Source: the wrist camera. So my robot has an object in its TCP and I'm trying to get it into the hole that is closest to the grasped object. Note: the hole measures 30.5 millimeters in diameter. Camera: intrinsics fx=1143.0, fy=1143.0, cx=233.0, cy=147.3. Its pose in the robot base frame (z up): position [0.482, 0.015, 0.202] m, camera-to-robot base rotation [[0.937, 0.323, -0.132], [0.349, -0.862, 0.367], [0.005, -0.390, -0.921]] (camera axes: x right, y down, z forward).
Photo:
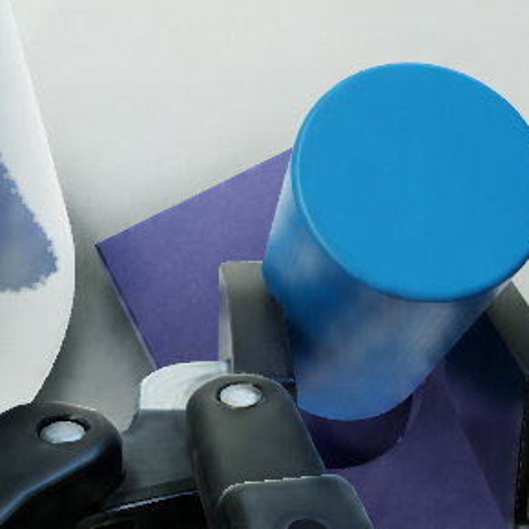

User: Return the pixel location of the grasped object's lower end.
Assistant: [341, 327]

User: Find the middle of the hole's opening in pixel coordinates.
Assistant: [330, 372]

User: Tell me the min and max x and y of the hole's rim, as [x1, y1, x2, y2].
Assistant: [237, 282, 424, 468]

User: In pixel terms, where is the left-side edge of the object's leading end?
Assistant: [248, 326]

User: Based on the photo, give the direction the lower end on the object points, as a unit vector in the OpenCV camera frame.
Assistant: [-0.07, 0.43, 0.90]

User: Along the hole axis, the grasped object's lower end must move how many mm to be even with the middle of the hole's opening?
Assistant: Unclear when looking along the axis: about 0 to 16 mm. A side view would help.

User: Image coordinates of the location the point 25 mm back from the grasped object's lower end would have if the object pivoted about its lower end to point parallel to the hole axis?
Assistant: [357, 283]

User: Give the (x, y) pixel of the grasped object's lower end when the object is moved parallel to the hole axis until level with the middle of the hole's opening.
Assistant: [336, 339]

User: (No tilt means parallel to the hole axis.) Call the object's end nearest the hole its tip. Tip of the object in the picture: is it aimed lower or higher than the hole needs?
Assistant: lower

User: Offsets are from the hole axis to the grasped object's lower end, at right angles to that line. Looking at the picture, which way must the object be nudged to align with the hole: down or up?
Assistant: Down

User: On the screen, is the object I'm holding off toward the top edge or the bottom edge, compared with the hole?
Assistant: top

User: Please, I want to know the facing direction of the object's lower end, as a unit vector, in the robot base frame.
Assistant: [-0.04, -0.06, -1.00]

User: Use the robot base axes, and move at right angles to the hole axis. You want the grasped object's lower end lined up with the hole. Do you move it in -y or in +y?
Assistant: -y

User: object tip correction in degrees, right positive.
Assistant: 3

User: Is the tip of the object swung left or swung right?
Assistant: It's swung left.

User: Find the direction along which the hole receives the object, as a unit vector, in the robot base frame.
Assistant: [0.00, 0.00, -1.00]
